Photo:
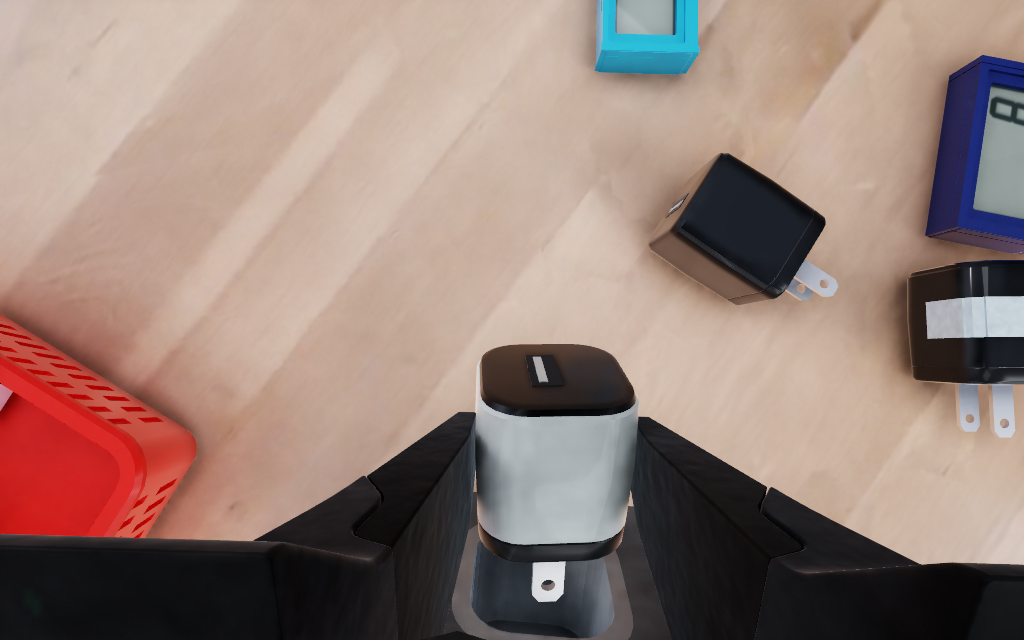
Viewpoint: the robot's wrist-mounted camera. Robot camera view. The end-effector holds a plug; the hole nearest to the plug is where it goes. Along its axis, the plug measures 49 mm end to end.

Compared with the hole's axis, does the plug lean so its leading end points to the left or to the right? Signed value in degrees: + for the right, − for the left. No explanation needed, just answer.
+3

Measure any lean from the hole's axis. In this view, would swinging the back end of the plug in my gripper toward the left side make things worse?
Yes

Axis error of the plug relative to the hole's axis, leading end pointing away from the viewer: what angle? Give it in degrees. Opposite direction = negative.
+5

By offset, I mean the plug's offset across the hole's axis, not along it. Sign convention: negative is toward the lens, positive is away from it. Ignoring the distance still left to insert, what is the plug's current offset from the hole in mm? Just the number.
-7

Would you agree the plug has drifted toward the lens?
Yes

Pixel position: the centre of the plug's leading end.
[542, 574]

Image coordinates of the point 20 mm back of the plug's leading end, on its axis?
[546, 498]

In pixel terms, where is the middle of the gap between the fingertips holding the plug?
[551, 440]

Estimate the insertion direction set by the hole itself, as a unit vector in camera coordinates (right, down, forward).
[-0.09, 0.96, 0.28]

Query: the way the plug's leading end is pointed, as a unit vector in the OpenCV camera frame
[-0.02, 0.94, 0.34]

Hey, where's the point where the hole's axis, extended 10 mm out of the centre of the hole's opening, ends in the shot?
[545, 541]

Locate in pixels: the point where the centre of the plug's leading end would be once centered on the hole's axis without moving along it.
[544, 551]

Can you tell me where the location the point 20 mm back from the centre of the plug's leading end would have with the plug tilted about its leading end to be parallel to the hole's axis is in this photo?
[553, 494]

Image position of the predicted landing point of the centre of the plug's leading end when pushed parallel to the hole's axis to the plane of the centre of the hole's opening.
[539, 601]

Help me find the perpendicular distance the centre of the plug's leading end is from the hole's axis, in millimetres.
7 mm
